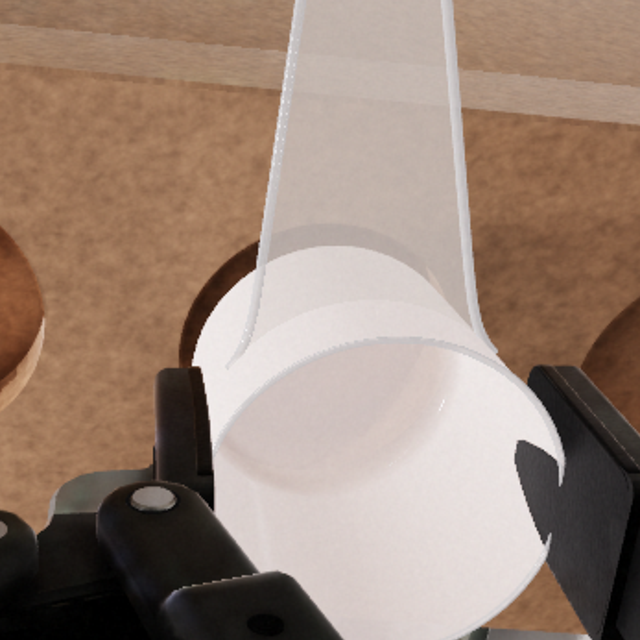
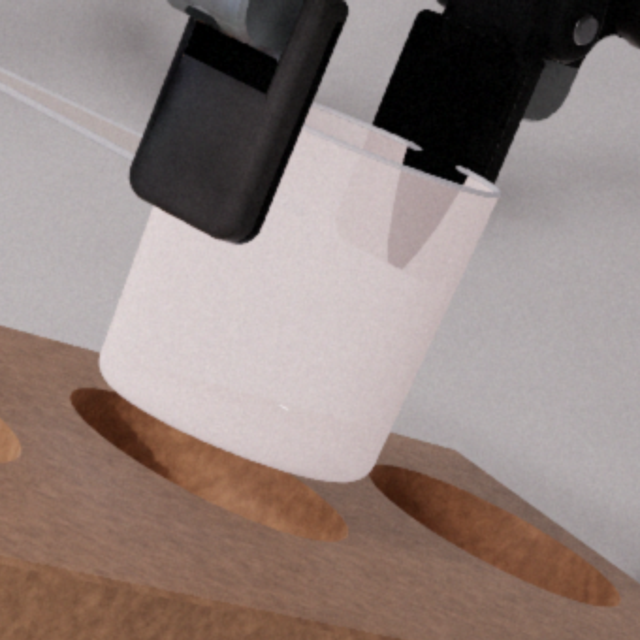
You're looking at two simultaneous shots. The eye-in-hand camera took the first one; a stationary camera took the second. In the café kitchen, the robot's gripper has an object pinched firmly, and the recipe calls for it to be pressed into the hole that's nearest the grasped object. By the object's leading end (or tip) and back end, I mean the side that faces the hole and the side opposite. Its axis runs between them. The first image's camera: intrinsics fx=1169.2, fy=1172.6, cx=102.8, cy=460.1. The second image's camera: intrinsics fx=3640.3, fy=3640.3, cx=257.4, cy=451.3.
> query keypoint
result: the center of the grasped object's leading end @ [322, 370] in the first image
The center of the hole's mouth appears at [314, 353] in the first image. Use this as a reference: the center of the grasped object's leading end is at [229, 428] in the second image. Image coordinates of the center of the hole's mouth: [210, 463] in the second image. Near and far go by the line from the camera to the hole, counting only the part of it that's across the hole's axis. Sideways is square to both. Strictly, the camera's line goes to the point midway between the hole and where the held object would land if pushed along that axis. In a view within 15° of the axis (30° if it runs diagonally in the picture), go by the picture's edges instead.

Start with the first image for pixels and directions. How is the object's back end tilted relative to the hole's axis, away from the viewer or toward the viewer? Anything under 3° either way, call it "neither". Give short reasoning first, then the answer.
Leading end at [322, 370]
30 mm back along its center line: [354, 449]
If it were straight, that would be at [357, 465]
The difference has a component of 15.2 px toward the viewer
At about 5.78 px/mm, that's 15.2 / 5.78 = 2.6 mm
Its back end leans asin(2.6 / 30) = 5° that way, so its leading end points away from the viewer
=> Toward
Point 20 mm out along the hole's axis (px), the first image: [335, 411]
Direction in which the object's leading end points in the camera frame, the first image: [0.01, -0.45, 0.89]
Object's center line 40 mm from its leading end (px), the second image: [331, 181]
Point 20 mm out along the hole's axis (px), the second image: [270, 346]
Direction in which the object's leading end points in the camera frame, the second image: [-0.38, 0.91, 0.17]
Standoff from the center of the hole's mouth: 6.1 mm
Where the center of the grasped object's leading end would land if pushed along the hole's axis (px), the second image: [211, 463]
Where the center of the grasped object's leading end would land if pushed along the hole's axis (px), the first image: [316, 353]
